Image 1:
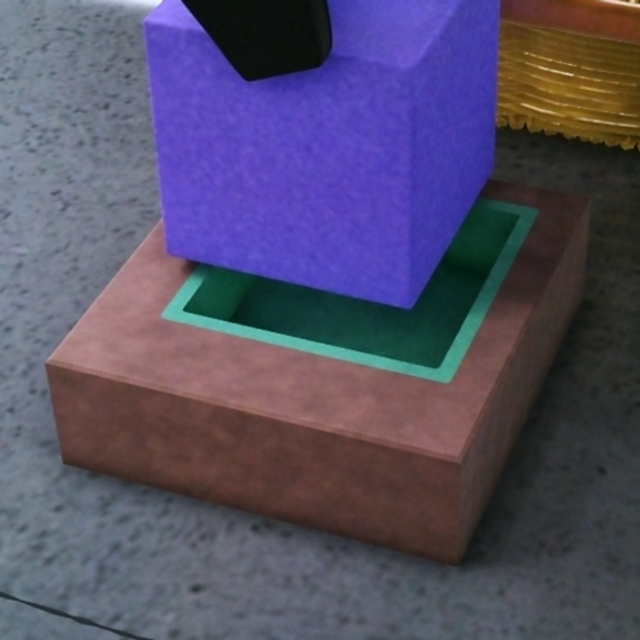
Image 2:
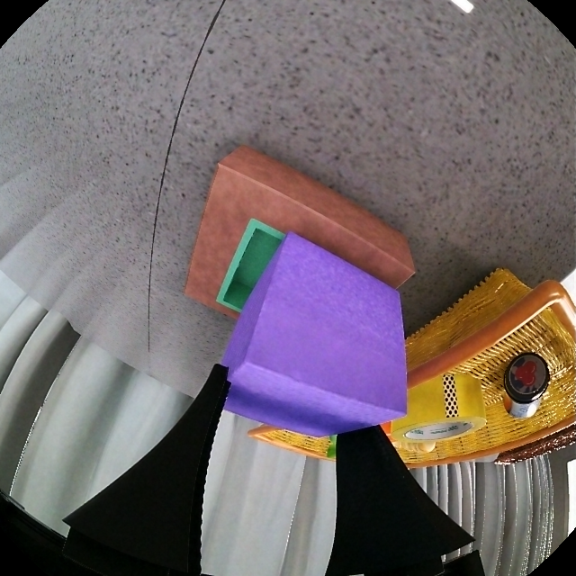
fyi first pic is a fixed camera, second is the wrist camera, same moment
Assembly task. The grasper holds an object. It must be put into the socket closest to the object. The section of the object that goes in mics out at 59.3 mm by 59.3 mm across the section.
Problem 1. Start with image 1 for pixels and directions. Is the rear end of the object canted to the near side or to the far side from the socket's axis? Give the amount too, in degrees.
0°
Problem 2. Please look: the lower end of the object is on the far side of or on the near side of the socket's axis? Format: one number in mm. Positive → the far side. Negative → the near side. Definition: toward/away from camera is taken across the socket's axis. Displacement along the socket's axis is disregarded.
14.9
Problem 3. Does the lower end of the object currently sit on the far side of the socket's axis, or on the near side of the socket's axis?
Far side
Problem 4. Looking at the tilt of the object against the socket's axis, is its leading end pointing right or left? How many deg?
1° left
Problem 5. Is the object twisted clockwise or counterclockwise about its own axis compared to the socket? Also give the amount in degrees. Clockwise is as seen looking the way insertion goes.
0°
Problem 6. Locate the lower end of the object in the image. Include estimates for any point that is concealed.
[335, 211]
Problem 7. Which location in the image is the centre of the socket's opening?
[356, 261]
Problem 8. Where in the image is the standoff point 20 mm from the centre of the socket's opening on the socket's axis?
[354, 188]
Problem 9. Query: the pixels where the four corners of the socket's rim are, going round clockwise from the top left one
[286, 168], [521, 214], [438, 369], [180, 311]
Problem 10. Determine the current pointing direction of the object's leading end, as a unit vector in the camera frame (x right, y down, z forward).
[0.03, 0.77, 0.63]
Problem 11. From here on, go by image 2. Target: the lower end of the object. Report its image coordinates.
[315, 298]
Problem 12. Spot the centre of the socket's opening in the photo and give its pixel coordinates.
[287, 294]
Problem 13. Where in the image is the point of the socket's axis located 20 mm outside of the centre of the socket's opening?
[279, 324]
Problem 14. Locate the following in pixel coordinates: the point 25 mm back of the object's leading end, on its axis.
[308, 340]
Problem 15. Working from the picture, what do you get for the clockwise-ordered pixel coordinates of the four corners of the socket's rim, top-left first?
[255, 227], [368, 286], [309, 339], [222, 300]
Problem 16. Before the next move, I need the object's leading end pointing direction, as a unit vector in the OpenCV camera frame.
[0.19, -0.71, 0.68]
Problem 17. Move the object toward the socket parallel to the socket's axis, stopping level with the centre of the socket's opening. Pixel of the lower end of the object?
[316, 293]
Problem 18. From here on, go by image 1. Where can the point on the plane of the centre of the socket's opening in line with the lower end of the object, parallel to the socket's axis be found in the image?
[335, 224]
